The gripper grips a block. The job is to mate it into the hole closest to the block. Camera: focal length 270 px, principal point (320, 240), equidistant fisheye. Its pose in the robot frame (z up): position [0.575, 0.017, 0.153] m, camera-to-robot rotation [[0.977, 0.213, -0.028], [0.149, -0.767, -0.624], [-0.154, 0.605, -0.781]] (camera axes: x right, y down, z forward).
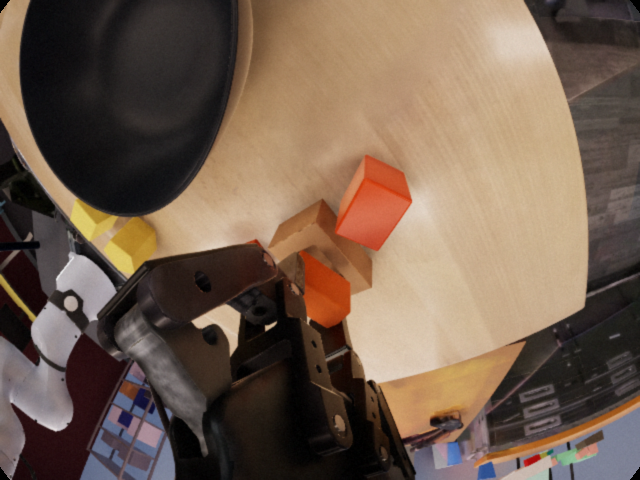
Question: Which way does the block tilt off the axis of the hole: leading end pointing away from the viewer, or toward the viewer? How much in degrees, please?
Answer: Away, 12°
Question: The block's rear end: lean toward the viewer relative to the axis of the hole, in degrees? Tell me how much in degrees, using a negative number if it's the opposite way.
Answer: 12
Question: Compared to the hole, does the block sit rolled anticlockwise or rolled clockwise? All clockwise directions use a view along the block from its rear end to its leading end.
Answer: Anticlockwise
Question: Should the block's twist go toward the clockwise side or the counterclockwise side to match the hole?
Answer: clockwise
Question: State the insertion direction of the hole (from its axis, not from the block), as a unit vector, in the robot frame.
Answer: [0.00, 0.00, -1.00]
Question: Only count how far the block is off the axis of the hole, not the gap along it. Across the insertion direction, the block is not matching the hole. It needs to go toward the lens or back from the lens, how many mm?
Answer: Back from the lens, 8.5 mm.
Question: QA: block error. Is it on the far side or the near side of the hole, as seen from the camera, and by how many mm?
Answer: Near side, 8.5 mm
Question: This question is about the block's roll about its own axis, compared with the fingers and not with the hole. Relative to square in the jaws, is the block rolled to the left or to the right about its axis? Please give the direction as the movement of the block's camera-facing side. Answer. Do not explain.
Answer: Left
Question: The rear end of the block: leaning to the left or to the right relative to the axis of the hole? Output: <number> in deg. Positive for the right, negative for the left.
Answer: 1
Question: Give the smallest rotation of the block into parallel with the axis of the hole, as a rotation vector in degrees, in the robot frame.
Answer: [12, -1, 0]
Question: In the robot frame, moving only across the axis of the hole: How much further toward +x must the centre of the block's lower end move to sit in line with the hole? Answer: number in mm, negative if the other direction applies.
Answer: 0.1
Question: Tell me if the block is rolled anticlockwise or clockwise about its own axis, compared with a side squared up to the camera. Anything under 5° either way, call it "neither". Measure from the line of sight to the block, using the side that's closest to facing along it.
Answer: Clockwise
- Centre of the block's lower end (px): (318, 276)
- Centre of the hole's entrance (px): (319, 272)
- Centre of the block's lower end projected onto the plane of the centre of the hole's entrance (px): (321, 262)
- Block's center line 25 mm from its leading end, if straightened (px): (310, 308)
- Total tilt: 12°
